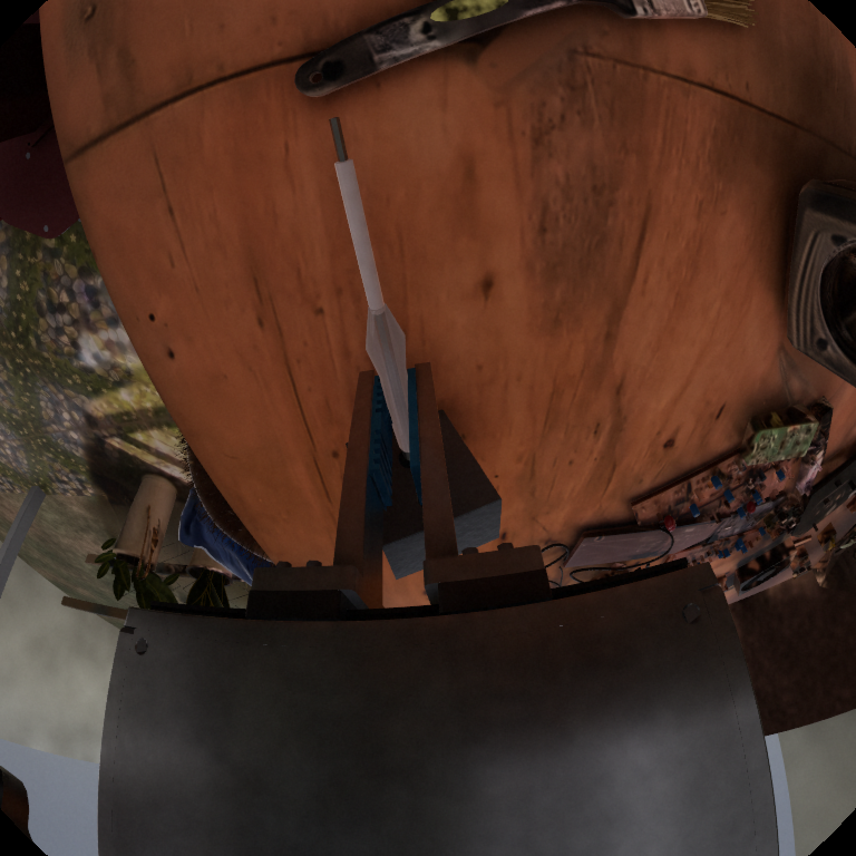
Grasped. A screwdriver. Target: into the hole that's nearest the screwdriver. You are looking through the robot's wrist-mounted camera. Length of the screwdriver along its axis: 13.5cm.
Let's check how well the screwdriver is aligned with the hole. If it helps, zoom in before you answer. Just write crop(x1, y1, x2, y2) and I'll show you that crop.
crop(340, 370, 460, 490)
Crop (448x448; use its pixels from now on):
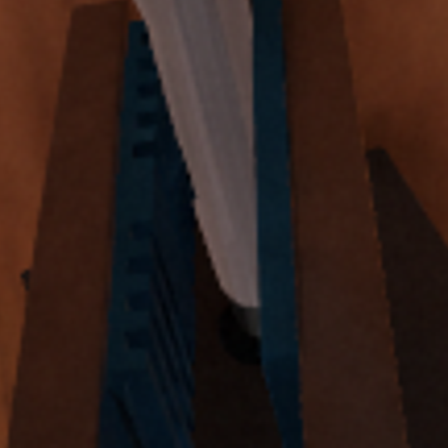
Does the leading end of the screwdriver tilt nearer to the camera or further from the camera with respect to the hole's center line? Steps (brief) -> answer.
Leading end at (271, 311)
30 mm back along its center line: (229, 142)
If it were straight, that would be at (233, 121)
The difference has a component of 17.8 px nearer to the camera
At about 6.16 px/mm, that's 17.8 / 6.16 = 2.9 mm
Its back end leans asin(2.9 / 30) = 6° that way, so its leading end points further from the camera
Final answer: further
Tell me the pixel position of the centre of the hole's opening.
(269, 324)
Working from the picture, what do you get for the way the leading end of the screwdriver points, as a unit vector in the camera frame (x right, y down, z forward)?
[0.12, 0.64, 0.76]
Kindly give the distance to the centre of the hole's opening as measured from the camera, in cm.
17.8 cm
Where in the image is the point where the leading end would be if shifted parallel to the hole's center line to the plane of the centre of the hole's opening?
(275, 326)
